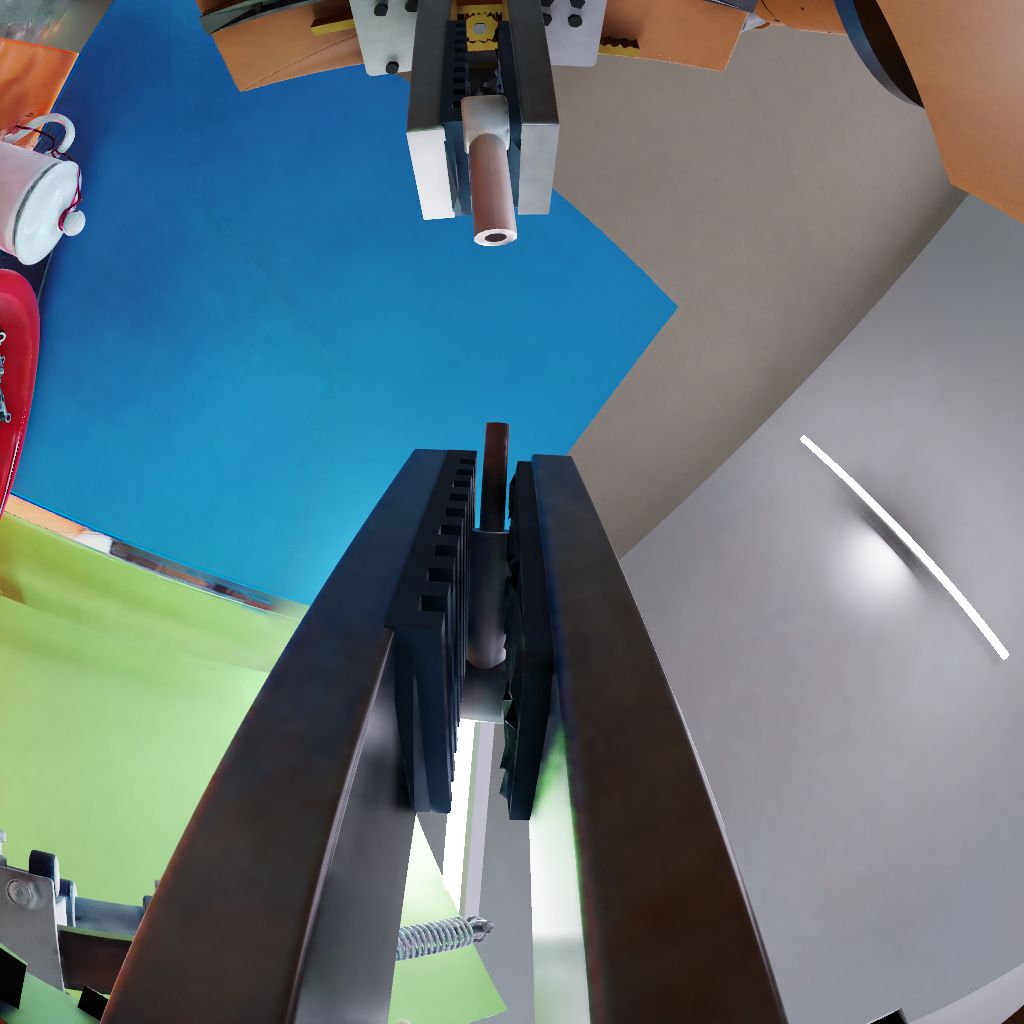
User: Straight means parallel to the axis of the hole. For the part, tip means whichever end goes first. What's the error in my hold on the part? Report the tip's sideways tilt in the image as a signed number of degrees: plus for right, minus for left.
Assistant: 5.8°
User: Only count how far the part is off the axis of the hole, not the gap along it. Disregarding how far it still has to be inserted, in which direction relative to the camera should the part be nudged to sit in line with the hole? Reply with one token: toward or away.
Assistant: away
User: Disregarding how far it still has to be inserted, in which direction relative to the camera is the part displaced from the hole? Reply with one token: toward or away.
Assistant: toward
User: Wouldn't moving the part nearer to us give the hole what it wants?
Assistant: No
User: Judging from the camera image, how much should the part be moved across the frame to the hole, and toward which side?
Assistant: 0.8 mm toward the right
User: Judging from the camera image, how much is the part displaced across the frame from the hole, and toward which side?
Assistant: 0.8 mm toward the left
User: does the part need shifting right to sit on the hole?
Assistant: yes
